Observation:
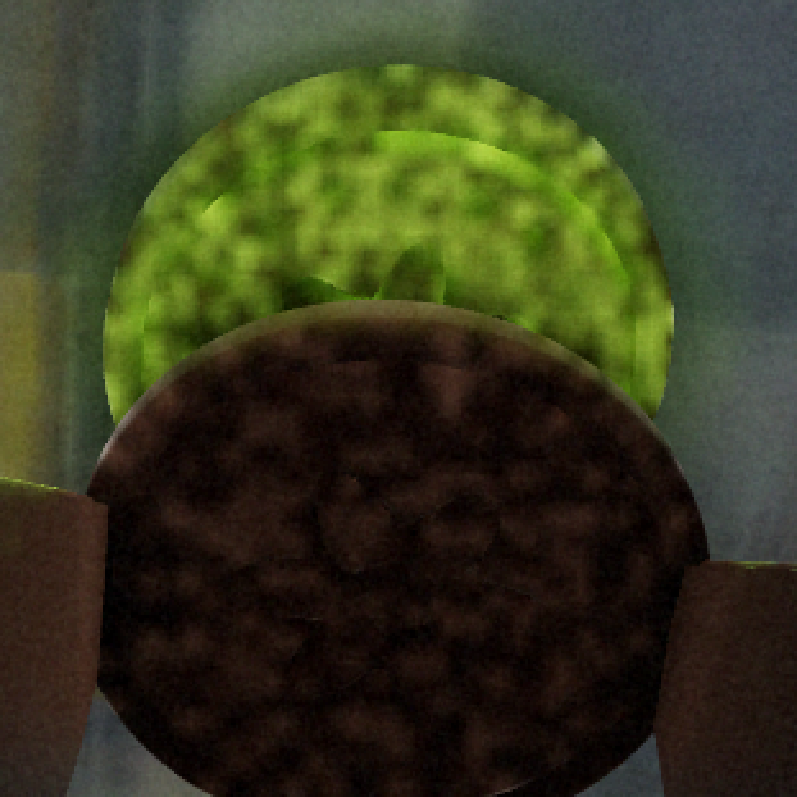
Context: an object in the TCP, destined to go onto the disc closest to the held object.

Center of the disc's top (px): (384, 373)
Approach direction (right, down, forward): [-0.02, -0.52, 0.85]
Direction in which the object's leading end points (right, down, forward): [-0.02, -0.34, 0.94]
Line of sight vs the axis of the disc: 34°
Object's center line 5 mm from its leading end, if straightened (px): (392, 606)
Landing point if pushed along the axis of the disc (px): (389, 499)
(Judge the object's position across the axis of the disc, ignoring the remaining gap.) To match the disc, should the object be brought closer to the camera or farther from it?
Closer
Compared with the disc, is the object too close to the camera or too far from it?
Too far
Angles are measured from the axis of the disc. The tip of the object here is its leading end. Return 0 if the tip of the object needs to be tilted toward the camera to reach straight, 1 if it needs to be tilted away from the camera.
0
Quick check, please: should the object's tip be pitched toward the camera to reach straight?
Yes
